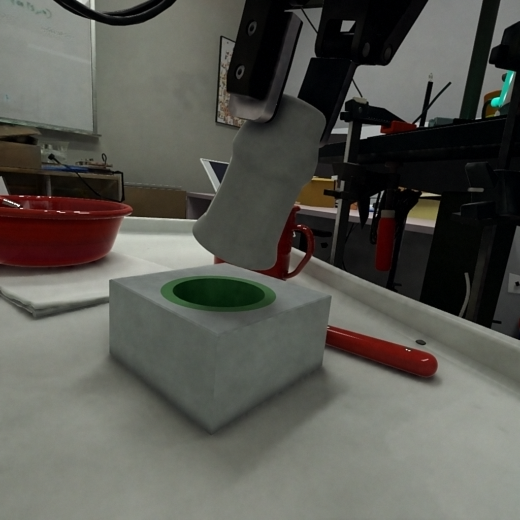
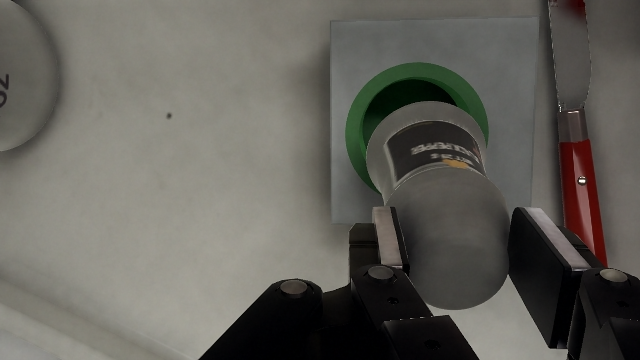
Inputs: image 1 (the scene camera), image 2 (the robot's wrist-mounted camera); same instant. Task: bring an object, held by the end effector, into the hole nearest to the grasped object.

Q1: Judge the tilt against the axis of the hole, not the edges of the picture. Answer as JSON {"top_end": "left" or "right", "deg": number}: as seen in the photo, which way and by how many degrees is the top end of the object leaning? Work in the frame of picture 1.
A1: {"top_end": "right", "deg": 18.2}
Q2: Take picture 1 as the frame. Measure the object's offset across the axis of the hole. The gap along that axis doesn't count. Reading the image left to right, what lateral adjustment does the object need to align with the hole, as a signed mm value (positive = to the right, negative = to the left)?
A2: -5.8 mm
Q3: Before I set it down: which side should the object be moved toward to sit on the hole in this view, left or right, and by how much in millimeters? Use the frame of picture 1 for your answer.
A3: Left, 5.8 millimeters
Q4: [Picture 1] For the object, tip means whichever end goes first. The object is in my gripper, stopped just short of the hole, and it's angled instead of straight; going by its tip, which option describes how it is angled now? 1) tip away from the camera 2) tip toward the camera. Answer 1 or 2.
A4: 1
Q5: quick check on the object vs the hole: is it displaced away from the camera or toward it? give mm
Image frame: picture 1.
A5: toward the camera, 2.9 mm
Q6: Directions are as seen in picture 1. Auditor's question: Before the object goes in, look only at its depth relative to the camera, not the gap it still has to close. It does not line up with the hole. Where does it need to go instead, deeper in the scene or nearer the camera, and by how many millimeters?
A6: Deeper in the scene, 2.9 mm
